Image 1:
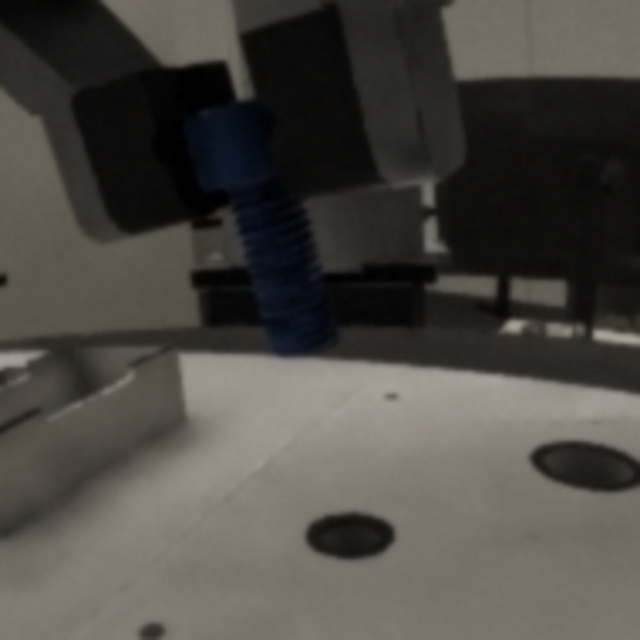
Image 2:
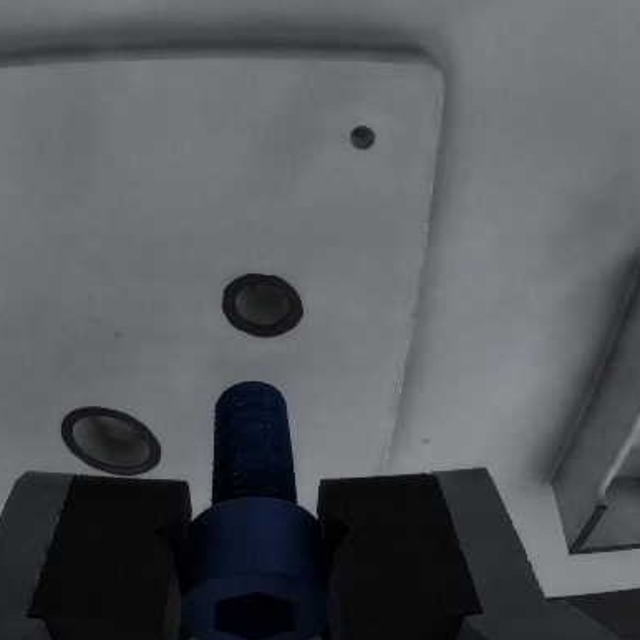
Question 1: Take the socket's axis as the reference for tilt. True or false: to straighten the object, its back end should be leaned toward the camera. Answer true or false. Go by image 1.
false
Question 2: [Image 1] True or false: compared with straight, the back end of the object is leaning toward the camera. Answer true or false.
true
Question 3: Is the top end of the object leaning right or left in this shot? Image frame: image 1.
Left.
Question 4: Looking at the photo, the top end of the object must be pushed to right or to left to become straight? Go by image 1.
right
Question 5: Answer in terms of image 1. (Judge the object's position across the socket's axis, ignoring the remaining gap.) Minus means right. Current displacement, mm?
4.5 mm
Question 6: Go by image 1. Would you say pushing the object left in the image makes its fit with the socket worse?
Yes
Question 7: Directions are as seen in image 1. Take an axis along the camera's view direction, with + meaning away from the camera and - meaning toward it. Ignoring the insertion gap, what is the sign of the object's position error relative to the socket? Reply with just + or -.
-
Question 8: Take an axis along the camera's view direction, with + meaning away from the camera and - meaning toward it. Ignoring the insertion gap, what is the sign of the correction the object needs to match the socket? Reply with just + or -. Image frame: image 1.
+
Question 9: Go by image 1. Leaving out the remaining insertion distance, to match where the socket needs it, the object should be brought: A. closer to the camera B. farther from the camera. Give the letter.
B
